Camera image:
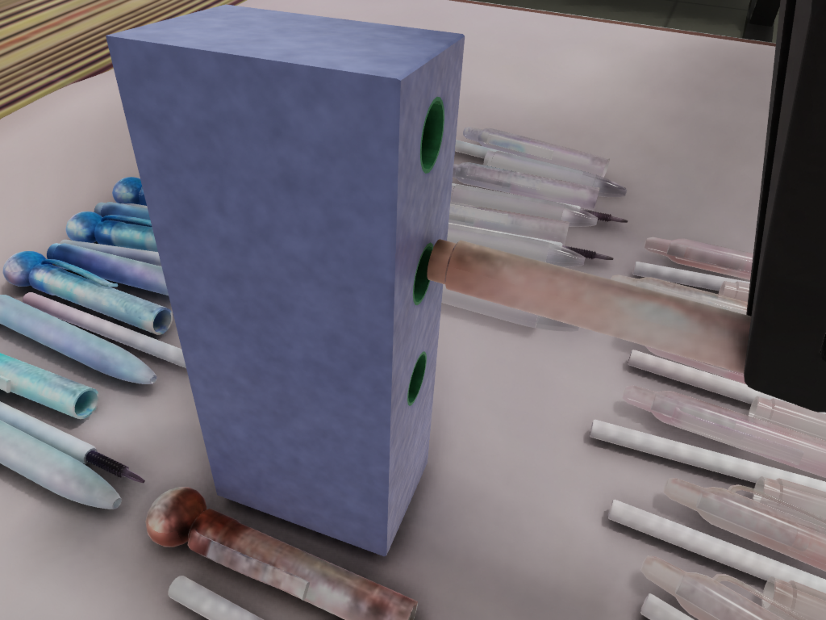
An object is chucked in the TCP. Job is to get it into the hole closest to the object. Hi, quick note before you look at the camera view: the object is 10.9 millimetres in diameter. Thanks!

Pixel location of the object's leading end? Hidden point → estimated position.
(434, 259)
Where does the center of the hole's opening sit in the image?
(423, 274)
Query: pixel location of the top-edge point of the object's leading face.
(440, 239)
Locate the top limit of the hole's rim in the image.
(430, 245)
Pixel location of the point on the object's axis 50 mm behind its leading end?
(673, 324)
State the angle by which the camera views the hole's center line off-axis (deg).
76°
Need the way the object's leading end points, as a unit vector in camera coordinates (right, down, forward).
[-0.93, -0.28, 0.25]
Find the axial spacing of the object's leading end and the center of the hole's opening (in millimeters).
2 mm
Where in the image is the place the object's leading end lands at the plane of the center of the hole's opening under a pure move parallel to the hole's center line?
(426, 257)
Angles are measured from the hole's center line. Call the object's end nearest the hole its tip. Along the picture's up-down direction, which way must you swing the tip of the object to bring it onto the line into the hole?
Downward
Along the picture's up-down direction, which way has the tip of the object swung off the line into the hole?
Upward
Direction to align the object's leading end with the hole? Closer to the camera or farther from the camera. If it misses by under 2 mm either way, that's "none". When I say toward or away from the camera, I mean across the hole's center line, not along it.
none
